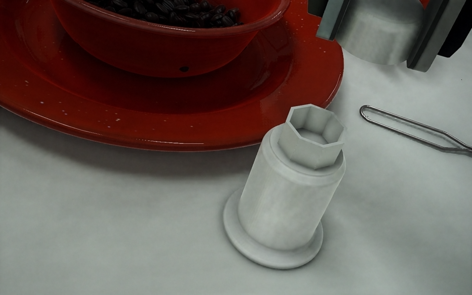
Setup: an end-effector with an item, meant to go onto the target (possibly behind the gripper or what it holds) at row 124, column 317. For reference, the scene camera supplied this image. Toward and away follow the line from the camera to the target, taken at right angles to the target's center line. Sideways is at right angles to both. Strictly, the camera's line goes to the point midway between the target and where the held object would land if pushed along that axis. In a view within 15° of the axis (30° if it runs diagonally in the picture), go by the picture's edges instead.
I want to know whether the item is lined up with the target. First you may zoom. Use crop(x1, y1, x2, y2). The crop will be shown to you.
crop(230, 0, 460, 230)
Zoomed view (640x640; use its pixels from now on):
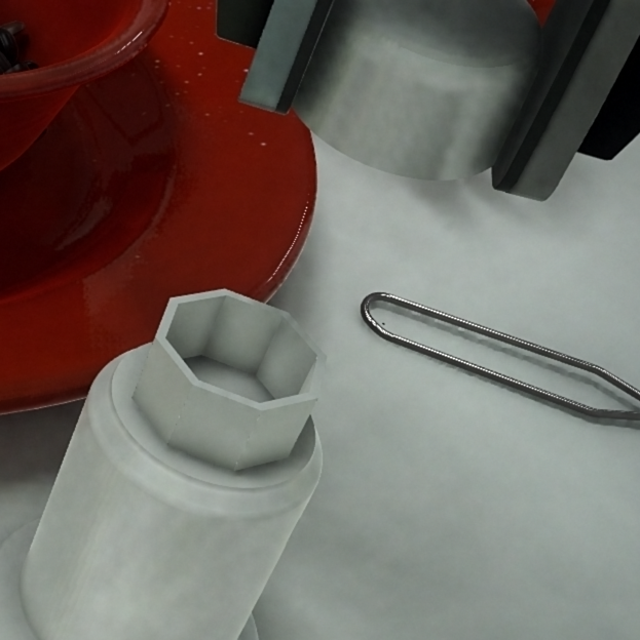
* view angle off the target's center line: 54 deg
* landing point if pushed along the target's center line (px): (307, 291)
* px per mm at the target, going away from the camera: 4.1
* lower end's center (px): (395, 103)
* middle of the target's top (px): (242, 346)
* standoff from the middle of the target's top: 34.0 mm
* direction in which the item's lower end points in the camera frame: [-0.16, 0.64, 0.75]
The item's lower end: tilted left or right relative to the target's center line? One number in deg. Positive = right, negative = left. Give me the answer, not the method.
1
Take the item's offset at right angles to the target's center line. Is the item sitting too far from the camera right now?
Yes
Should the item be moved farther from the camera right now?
No
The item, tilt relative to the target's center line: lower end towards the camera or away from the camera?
away
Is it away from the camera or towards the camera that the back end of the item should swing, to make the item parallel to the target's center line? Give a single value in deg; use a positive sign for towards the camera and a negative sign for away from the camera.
-7
